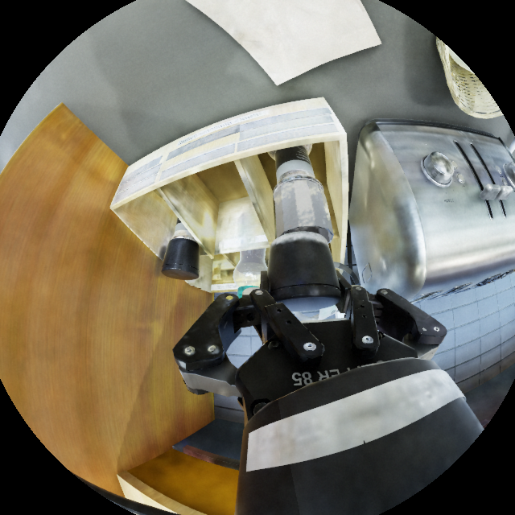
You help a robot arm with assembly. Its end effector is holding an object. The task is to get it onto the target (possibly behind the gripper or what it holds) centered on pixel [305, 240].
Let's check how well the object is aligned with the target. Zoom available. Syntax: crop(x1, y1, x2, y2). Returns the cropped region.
crop(230, 170, 370, 310)
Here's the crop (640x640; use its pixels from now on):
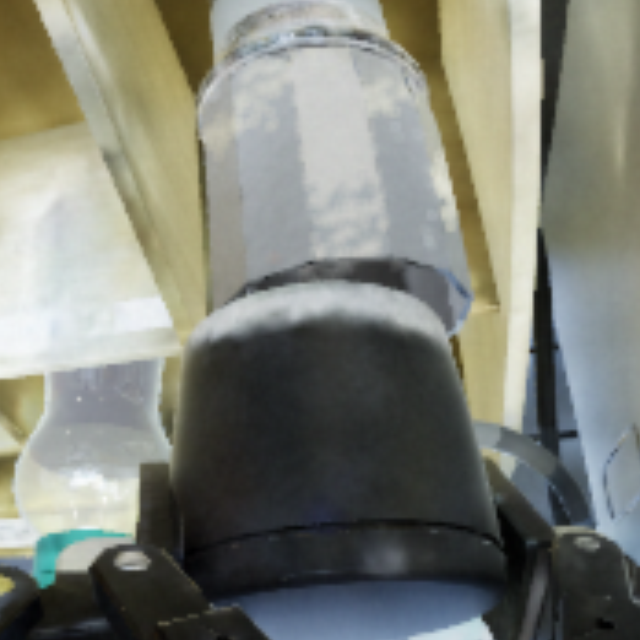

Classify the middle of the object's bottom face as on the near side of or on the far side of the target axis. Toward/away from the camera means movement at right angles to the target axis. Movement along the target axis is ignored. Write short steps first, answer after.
Leading end at [314, 349], target at [343, 322]
Gap along the axis ≈ 3.5 mm
Pushed straight on, it lands at [312, 332]
Its miss has a component of 7.5 px to the far side
Scale that way ≈ 2.27 px/mm
Offset = 7.5 / 2.27 = 3.3 mm
Answer: Far side

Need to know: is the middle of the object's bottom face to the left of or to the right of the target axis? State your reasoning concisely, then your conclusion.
Leading end at [314, 349], target at [343, 322]
Gap along the axis ≈ 3.5 mm
Pushed straight on, it lands at [312, 332]
Its miss has a component of 31.9 px left
Scale that way ≈ 5.26 px/mm
Offset = 31.9 / 5.26 = 6.1 mm
Answer: Left

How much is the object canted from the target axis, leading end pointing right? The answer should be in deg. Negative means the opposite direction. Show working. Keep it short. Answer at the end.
Leading end at [314, 349]
50 mm back along its center line: [331, 612]
If it were straight, that would be at [334, 615]
The difference has a component of 2.0 px left
At about 5.82 px/mm, that's 2.0 / 5.82 = 0.3 mm
Its tail end leans asin(0.3 / 50) = 0° that way
Answer: 0

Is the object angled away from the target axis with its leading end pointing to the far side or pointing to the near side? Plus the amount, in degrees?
Far side, 3 deg

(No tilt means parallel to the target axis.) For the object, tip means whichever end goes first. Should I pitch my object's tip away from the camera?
No.

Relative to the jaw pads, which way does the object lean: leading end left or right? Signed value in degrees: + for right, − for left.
1

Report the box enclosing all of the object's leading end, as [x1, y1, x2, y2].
[182, 278, 444, 404]

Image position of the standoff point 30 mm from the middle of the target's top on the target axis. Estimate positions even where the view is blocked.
[359, 476]

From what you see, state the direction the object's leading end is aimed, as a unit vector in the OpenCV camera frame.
[0.02, -0.91, 0.42]
